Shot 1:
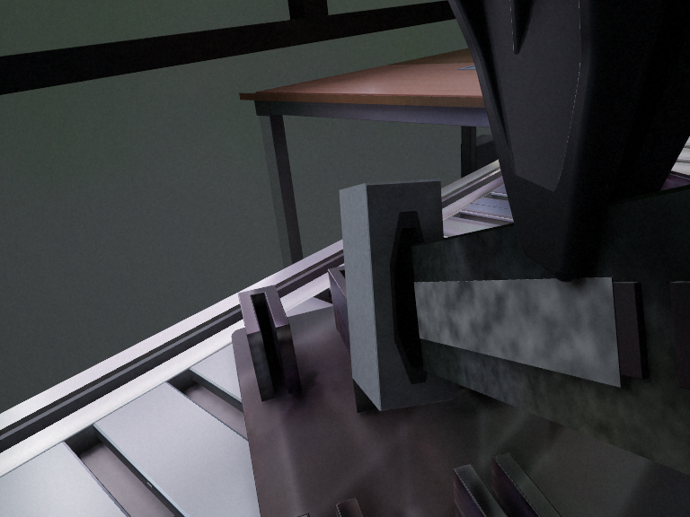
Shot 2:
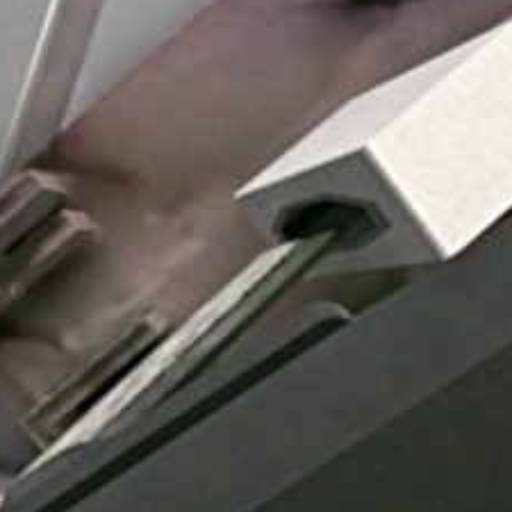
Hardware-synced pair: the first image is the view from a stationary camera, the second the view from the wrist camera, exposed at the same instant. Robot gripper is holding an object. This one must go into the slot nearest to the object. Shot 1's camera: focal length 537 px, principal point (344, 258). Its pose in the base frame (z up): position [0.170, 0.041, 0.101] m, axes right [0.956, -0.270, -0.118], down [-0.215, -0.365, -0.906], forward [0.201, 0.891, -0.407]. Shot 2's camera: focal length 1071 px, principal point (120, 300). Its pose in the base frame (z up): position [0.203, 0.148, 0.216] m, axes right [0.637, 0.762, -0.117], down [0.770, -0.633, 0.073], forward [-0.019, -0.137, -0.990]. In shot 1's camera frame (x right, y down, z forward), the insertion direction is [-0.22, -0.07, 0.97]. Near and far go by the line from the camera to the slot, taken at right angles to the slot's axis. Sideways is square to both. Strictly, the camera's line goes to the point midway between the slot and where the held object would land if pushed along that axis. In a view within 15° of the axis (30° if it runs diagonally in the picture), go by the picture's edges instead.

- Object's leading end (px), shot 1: (420, 307)
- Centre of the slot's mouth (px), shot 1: (412, 298)
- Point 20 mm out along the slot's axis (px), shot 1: (443, 311)
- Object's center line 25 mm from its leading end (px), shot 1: (465, 311)
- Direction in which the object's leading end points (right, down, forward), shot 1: [-0.24, 0.05, 0.97]
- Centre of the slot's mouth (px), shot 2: (322, 226)
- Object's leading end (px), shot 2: (299, 245)
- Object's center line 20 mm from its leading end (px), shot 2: (217, 321)
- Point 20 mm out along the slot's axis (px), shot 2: (234, 300)
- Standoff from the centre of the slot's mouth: 0.5 cm
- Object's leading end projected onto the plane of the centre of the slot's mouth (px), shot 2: (319, 228)
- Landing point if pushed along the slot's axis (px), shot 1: (413, 304)
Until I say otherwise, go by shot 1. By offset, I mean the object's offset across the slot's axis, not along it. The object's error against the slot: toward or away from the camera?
Away
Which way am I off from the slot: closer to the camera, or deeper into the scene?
Deeper into the scene.
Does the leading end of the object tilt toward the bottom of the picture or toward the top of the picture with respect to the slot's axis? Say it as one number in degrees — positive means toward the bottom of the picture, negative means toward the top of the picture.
7
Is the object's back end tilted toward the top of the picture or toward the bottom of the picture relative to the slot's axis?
Up
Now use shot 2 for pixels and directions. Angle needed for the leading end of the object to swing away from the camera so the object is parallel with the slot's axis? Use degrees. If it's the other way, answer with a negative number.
-6
